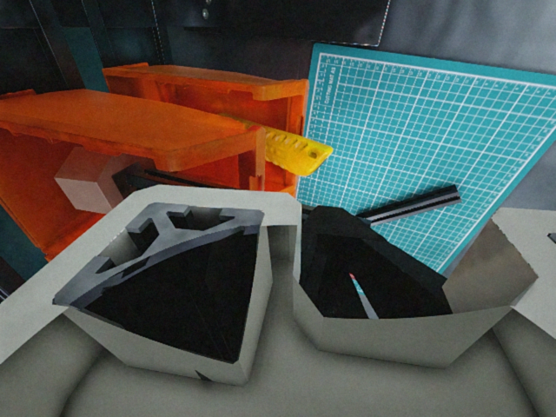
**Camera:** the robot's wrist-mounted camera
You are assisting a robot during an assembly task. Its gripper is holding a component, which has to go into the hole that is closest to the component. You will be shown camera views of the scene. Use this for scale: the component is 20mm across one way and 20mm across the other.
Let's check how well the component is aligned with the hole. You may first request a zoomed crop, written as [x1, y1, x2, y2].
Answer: [80, 130, 180, 230]
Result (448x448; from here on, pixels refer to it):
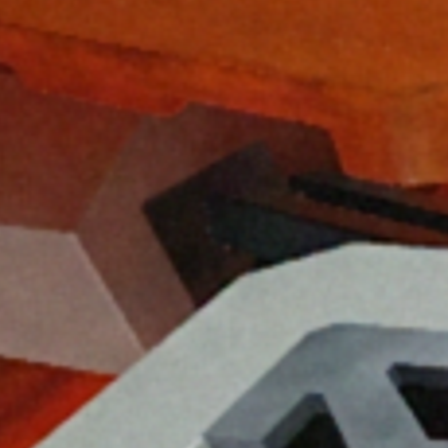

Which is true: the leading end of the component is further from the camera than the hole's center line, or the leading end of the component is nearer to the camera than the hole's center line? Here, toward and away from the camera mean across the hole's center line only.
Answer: Further

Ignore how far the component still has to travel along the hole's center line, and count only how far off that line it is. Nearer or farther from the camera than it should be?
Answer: farther

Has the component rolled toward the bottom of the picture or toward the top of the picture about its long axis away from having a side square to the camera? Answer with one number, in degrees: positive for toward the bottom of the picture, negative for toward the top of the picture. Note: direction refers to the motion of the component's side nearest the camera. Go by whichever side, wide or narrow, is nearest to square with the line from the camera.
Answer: +27

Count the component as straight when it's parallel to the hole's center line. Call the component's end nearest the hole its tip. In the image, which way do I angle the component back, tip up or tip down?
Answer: Tip down

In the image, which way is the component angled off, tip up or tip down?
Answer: Tip up

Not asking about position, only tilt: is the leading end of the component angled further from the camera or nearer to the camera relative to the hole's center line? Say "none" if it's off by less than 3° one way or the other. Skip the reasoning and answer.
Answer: none

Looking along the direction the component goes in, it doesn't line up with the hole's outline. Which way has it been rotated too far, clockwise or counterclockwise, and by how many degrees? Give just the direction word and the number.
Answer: clockwise 16

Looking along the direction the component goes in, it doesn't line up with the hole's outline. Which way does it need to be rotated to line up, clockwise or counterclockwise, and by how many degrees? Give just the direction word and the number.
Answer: counterclockwise 16
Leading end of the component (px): x=278, y=247
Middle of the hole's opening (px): x=238, y=236
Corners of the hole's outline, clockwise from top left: x=138, y=204, x=263, y=136, x=321, y=262, x=212, y=338
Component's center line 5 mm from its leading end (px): x=304, y=254
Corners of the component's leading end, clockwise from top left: x=204, y=192, x=329, y=168, x=342, y=294, x=223, y=332
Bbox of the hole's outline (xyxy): [138, 136, 321, 338]
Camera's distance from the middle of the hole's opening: 18.0 cm
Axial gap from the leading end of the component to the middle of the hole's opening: 3.4 mm
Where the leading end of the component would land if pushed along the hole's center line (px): x=260, y=245
